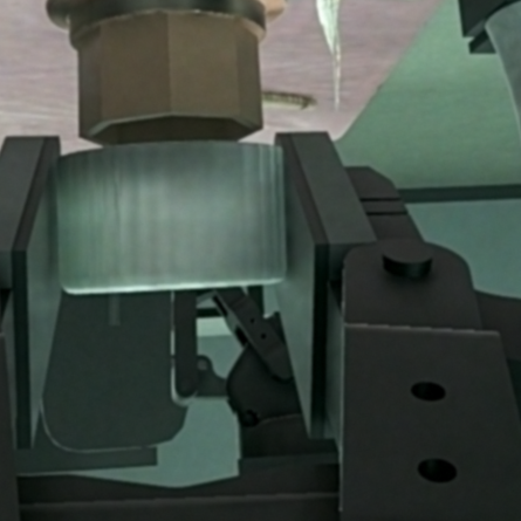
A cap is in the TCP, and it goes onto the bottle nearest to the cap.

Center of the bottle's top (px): [172, 133]
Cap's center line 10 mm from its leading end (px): [173, 234]
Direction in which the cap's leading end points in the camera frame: [-0.05, -0.96, 0.26]
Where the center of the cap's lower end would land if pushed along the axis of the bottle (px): [170, 133]
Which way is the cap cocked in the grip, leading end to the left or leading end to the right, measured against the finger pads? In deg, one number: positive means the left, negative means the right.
1
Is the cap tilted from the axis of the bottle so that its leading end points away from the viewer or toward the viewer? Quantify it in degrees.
5° toward
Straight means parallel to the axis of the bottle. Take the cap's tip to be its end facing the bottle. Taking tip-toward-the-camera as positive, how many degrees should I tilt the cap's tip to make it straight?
-5 degrees
